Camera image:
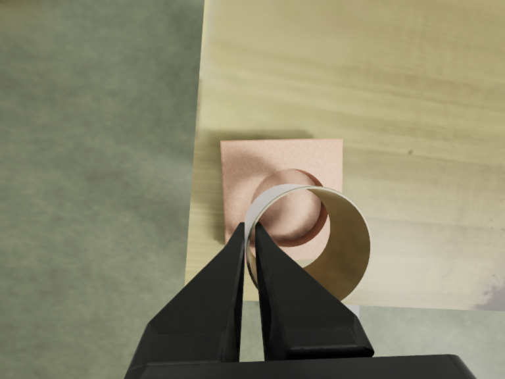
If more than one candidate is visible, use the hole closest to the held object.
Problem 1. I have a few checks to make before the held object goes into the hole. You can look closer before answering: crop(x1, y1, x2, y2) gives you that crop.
crop(200, 150, 390, 340)
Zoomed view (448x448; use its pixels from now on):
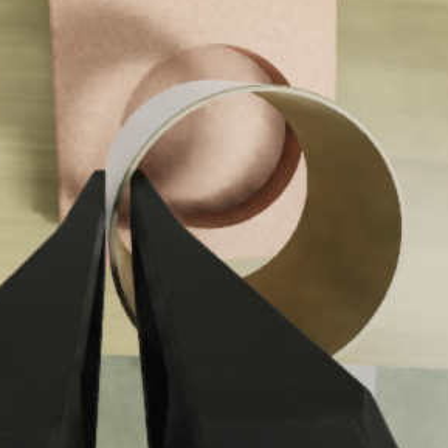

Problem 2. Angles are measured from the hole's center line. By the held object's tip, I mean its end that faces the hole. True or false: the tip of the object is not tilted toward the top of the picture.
True

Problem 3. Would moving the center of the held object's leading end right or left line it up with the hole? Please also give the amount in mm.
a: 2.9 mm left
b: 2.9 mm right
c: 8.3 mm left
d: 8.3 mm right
d

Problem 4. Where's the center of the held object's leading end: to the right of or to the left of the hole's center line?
Left

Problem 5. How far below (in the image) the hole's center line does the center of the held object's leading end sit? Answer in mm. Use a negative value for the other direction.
13.5

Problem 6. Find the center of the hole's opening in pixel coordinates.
(213, 138)

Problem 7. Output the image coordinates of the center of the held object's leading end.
(209, 186)

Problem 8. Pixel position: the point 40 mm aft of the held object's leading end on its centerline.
(250, 226)

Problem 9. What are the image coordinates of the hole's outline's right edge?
(303, 136)

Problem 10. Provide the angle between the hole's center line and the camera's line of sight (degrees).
20°

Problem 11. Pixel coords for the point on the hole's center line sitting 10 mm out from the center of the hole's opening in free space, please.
(220, 142)

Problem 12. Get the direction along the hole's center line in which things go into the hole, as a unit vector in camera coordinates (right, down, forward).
[-0.08, -0.09, 0.99]

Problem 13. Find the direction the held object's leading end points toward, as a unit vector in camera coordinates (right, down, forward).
[-0.08, -0.06, 1.00]

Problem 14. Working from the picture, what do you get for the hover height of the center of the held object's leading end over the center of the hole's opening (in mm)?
23.2 mm

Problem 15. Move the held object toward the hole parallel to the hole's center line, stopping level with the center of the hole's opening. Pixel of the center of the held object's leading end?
(193, 169)
